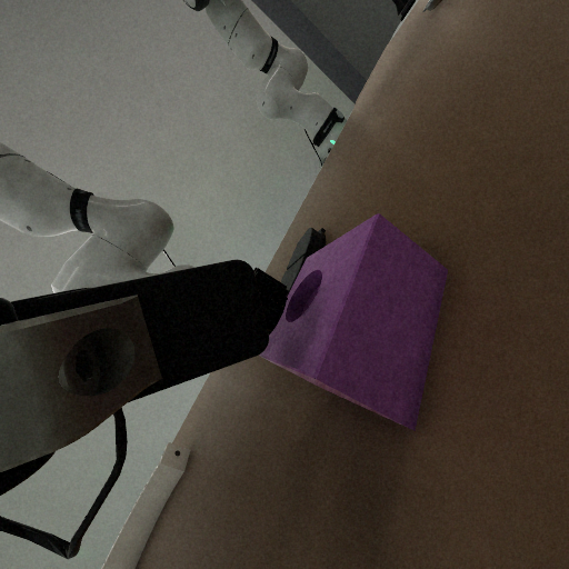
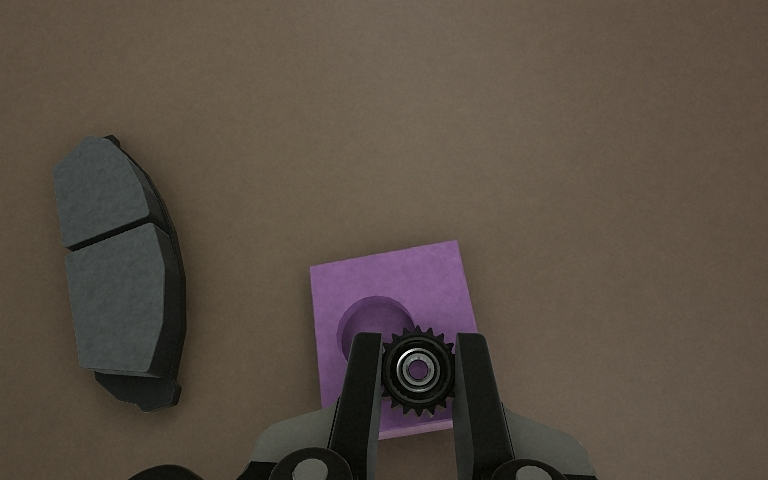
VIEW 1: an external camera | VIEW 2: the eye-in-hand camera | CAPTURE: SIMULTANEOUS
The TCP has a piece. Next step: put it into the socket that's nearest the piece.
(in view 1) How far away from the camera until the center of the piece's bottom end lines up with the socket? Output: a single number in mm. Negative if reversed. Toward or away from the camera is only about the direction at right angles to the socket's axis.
+13.5

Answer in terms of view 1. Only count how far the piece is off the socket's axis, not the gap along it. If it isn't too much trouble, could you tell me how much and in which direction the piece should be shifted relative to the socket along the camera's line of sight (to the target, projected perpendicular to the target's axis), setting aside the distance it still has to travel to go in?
13.5 mm away from the camera

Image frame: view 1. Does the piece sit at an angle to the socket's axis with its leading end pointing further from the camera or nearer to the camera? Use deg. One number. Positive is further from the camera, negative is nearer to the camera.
+5

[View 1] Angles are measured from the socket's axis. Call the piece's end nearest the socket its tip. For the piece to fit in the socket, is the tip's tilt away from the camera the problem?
Yes

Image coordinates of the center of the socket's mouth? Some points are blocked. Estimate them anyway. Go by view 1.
(302, 295)

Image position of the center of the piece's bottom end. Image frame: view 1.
(269, 316)

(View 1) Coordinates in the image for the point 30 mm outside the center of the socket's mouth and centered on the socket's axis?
(230, 249)

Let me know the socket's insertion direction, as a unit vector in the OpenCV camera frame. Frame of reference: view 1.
[0.82, 0.52, 0.24]

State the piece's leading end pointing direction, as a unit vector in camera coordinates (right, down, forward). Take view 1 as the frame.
[0.80, 0.51, 0.32]

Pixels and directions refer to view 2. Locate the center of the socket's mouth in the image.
(375, 334)

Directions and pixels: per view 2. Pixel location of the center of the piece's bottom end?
(417, 376)

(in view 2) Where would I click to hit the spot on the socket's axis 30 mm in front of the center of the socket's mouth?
(357, 302)

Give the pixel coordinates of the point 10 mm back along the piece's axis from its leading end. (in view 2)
(418, 369)

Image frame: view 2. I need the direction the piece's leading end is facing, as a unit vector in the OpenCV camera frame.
[0.04, 0.39, 0.92]

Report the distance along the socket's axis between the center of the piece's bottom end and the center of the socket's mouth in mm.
10.2 mm

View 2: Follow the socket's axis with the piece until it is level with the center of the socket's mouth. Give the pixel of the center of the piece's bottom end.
(419, 382)

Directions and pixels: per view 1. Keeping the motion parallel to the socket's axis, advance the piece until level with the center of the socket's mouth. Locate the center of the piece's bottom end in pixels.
(298, 332)

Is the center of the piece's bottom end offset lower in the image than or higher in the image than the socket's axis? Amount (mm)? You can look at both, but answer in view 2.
lower, 13.1 mm

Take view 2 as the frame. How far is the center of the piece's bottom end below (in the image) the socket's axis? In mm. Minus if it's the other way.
+13.1
